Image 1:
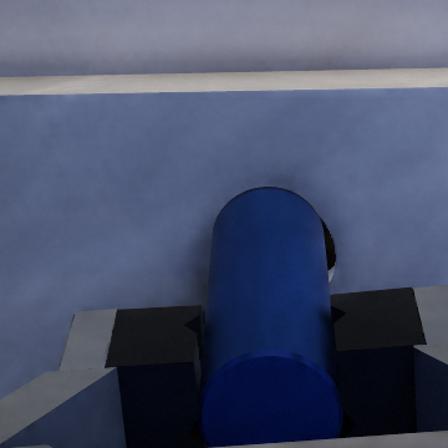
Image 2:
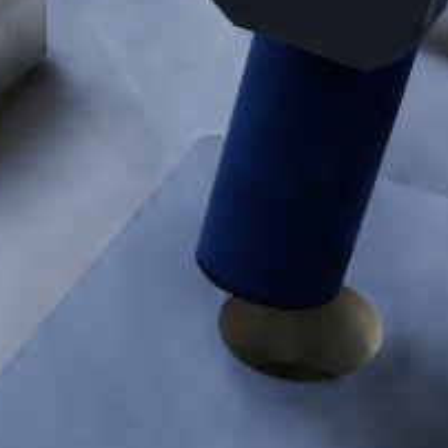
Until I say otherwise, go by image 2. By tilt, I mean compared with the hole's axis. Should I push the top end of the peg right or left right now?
Left
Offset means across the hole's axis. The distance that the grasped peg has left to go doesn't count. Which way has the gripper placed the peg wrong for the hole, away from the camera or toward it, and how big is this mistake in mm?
Away from the camera, 1.4 mm.
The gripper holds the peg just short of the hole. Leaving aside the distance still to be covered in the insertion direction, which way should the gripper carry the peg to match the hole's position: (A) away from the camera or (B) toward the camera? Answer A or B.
B
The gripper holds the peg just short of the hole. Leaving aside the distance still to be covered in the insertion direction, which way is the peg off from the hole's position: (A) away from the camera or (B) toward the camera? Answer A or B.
A
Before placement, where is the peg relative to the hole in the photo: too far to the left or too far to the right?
It's too far to the left.
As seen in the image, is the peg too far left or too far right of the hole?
Too far left
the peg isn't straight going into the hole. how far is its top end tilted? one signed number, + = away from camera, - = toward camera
+10°
